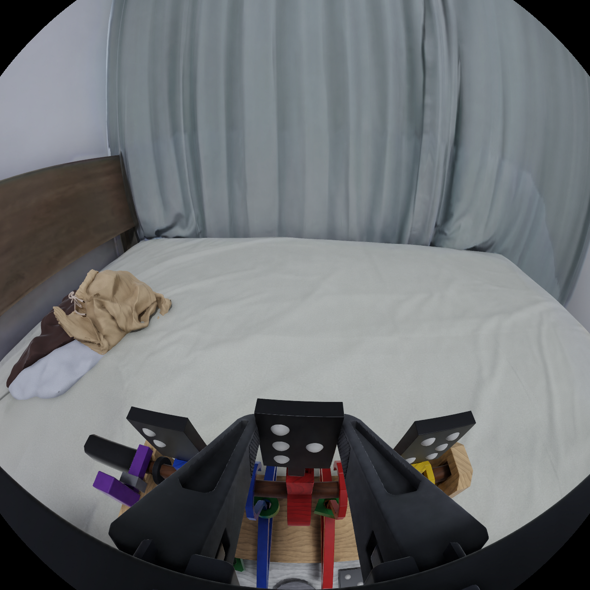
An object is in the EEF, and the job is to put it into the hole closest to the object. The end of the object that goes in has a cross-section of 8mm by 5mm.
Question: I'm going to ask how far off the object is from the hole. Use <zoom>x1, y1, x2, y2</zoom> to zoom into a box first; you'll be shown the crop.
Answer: <zoom>240, 430, 340, 530</zoom>
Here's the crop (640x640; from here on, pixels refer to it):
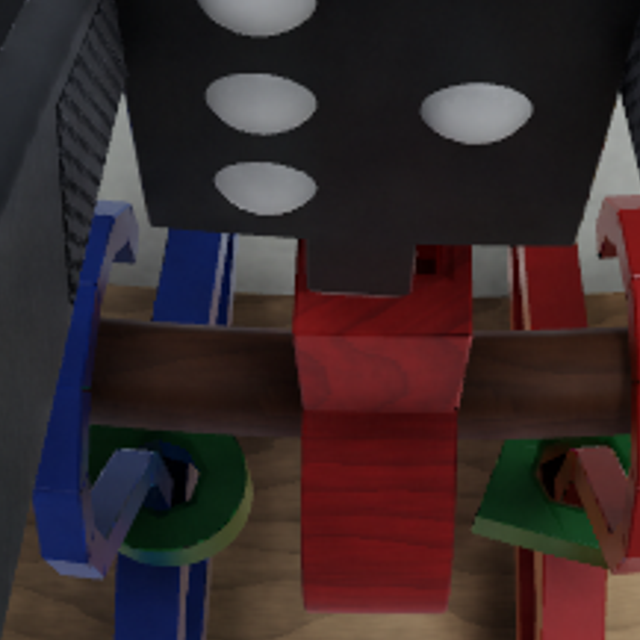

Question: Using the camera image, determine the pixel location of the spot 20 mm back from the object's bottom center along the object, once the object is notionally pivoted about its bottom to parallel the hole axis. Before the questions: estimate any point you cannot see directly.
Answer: [358, 190]

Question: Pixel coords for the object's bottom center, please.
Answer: [359, 279]

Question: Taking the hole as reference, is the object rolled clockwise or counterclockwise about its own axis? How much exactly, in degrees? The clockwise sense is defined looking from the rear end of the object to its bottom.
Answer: 1 degree clockwise

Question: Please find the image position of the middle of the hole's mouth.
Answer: [384, 236]

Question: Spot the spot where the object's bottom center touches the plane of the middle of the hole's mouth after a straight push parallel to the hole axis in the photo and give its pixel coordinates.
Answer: [359, 284]

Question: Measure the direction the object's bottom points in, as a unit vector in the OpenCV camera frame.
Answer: [-0.01, 0.90, 0.44]

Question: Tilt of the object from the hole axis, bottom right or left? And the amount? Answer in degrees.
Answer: 1 degree left

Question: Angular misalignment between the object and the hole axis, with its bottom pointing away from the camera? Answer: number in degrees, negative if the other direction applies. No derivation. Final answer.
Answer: -4

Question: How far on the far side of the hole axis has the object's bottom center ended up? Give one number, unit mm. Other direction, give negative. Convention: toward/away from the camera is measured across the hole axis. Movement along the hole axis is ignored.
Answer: -4

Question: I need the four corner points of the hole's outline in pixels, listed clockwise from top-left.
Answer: [323, 197], [447, 199], [447, 275], [319, 274]
